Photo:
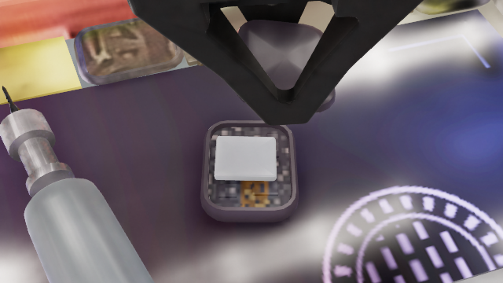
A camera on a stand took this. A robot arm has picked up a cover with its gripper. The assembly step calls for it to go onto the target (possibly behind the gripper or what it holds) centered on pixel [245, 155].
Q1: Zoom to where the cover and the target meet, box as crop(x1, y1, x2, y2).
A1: crop(160, 10, 380, 230)
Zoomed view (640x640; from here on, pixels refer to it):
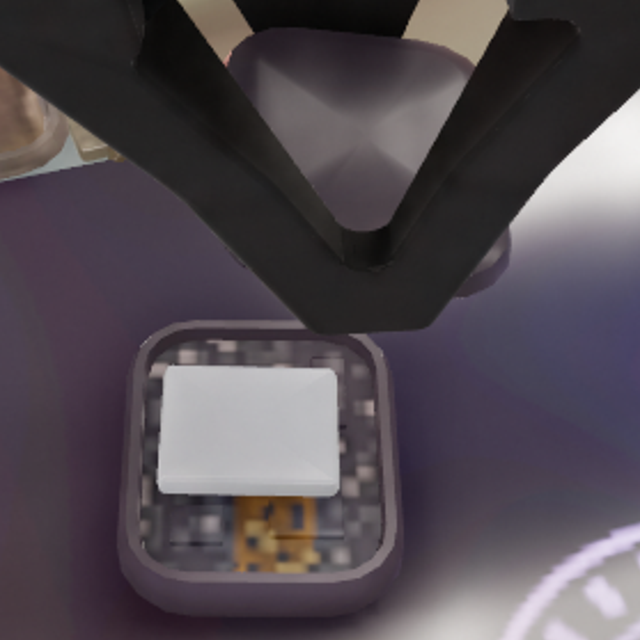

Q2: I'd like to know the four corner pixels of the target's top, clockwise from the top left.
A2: [163, 360], [338, 364], [340, 486], [155, 483]

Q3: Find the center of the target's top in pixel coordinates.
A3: [249, 422]

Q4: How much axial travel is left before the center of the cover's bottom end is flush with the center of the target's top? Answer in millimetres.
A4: 33.6 mm

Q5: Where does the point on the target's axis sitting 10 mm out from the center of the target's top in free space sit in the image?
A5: [250, 377]

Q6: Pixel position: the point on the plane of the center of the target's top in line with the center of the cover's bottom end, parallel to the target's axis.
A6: [342, 333]

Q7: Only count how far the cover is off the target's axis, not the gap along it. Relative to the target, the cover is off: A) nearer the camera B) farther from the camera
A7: B

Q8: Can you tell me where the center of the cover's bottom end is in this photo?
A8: [359, 164]

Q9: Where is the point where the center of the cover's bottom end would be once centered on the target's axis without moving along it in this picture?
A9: [253, 257]

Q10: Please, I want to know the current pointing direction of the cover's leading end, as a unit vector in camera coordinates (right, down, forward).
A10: [-0.13, 0.59, 0.80]
